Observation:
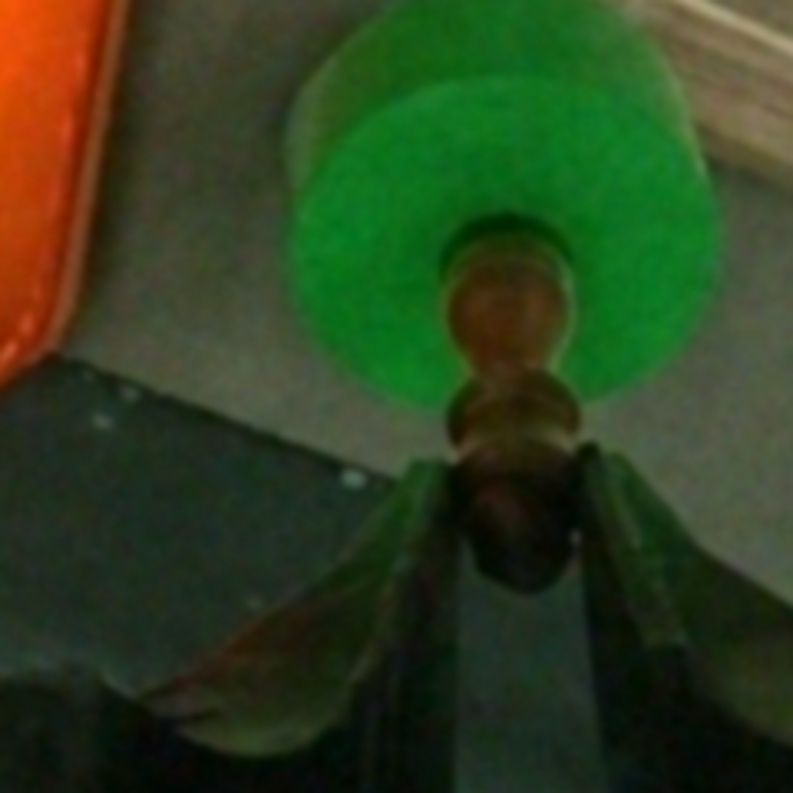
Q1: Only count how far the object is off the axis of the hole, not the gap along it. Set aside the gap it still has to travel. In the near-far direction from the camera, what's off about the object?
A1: It's too near the camera.
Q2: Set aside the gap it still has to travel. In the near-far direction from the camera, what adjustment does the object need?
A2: Move it farther from the camera.
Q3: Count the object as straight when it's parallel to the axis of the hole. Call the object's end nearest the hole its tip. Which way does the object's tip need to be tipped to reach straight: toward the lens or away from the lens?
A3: Toward the lens, by 4°.
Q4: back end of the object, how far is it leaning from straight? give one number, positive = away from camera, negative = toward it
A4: -4°
